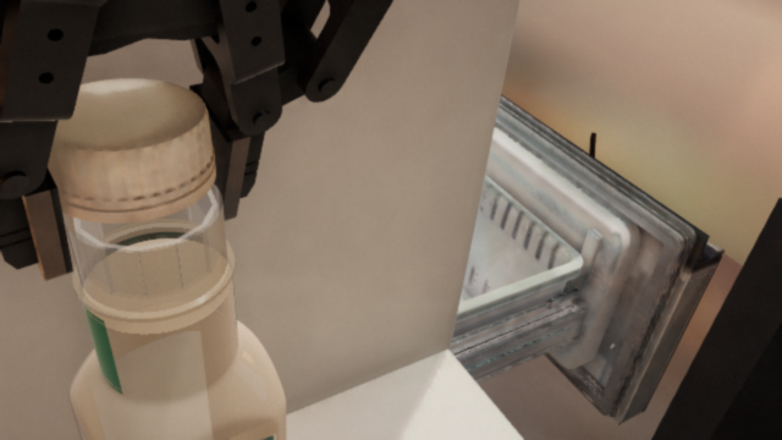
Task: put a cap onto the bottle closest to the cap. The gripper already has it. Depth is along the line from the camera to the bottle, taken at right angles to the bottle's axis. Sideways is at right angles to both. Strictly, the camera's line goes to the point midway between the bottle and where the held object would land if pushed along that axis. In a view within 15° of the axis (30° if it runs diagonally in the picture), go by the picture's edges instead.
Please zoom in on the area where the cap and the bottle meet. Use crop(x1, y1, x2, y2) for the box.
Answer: crop(10, 60, 260, 310)
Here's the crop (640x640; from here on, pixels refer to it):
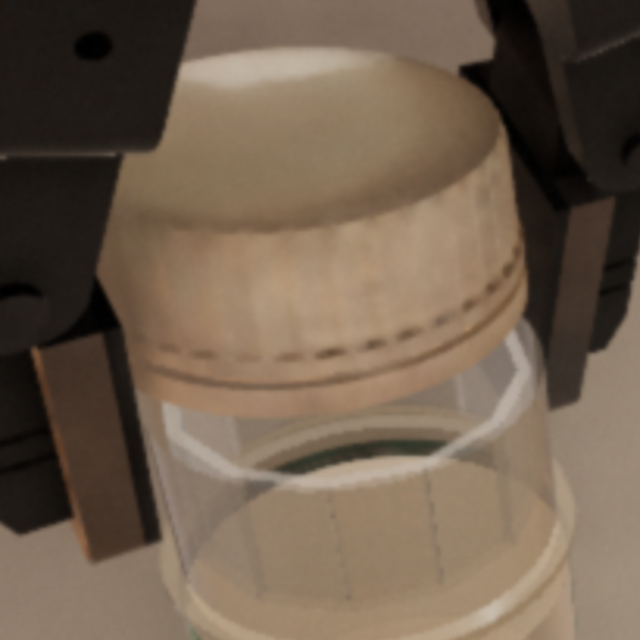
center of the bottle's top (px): (348, 375)
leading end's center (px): (317, 300)
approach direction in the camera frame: [-0.08, 0.80, 0.59]
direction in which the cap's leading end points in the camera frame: [-0.07, 0.81, 0.58]
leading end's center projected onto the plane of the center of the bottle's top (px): (326, 351)
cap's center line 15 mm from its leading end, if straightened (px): (293, 168)
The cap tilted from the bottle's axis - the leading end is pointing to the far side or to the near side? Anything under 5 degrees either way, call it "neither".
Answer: neither
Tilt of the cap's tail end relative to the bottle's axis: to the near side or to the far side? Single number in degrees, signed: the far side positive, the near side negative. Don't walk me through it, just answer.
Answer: 1
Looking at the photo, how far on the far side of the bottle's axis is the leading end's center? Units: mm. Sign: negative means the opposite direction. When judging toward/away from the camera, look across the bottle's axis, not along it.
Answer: 4.8
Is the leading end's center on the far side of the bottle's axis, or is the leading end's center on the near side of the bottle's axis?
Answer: far side
